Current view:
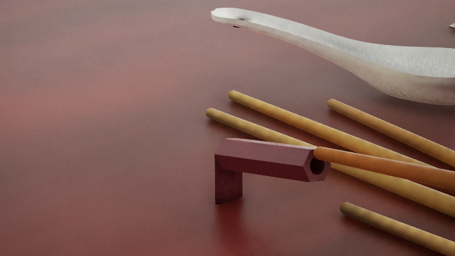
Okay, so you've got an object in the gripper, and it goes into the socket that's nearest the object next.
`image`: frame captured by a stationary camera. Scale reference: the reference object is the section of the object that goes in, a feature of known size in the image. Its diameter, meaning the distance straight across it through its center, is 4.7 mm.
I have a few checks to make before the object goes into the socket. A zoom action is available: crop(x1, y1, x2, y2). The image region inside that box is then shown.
crop(280, 80, 380, 180)
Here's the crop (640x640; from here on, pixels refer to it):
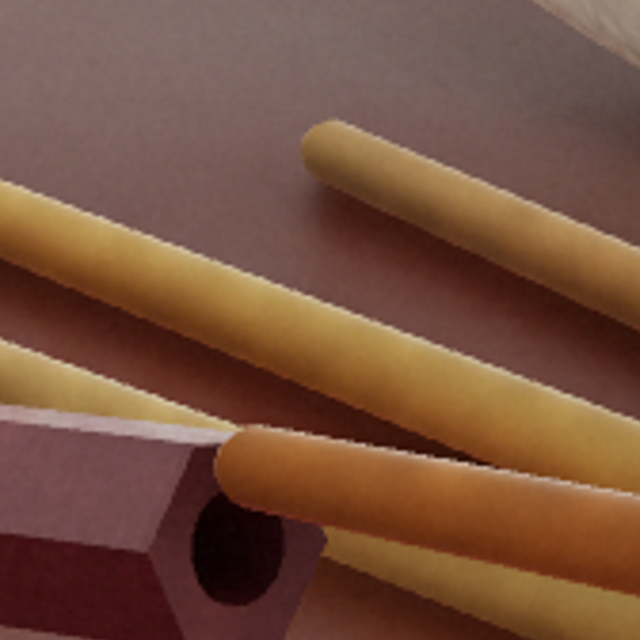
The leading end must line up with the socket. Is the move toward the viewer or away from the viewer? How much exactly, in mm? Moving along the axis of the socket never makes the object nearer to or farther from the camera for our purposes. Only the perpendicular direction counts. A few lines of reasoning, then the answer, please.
Leading end at (237, 463), socket at (238, 545)
Gap along the axis ≈ 2.1 mm
Pushed straight in, it lands at (209, 460)
Its miss has a component of 39.1 px toward the viewer
Scale that way ≈ 14.5 px/mm
Offset = 39.1 / 14.5 = 2.7 mm
=> away, 2.7 mm
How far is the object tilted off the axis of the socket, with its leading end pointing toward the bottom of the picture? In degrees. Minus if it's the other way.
-3
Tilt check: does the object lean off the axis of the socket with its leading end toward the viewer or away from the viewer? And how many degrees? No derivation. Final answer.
away, 3 deg
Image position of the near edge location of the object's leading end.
(204, 459)
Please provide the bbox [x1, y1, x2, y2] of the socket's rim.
[191, 484, 284, 607]
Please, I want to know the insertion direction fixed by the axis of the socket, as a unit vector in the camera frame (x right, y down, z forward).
[-0.61, -0.07, 0.79]
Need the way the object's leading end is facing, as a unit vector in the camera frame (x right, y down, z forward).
[-0.56, -0.11, 0.82]
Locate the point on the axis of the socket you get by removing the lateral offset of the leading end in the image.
(265, 549)
